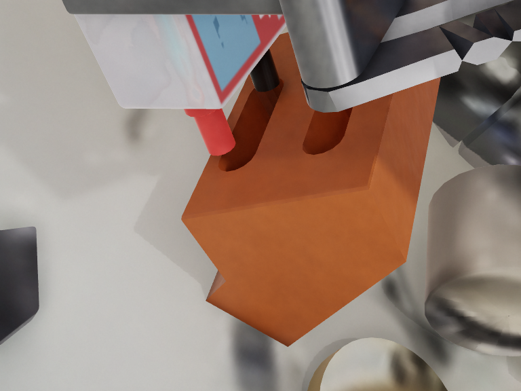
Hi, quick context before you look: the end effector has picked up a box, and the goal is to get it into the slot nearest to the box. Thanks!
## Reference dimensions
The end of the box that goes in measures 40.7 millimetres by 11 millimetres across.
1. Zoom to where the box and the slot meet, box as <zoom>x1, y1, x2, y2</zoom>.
<zoom>120, 0, 370, 250</zoom>
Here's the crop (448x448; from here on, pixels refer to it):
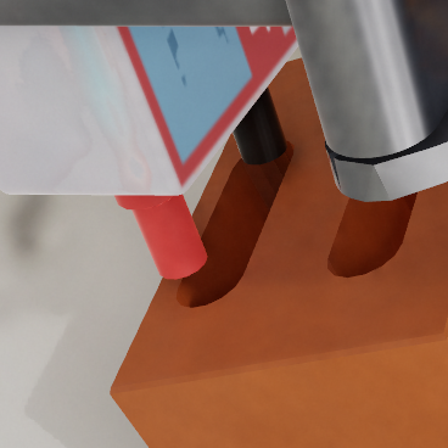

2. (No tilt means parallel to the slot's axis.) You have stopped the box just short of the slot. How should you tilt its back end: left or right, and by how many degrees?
Left, 9°

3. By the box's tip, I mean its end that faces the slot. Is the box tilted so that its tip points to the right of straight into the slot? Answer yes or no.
no

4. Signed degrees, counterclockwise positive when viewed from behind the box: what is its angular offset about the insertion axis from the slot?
-9
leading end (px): (225, 204)
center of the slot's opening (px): (237, 218)
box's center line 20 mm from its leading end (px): (184, 97)
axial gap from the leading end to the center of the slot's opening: 3.4 mm
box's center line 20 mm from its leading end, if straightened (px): (165, 104)
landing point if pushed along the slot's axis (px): (235, 220)
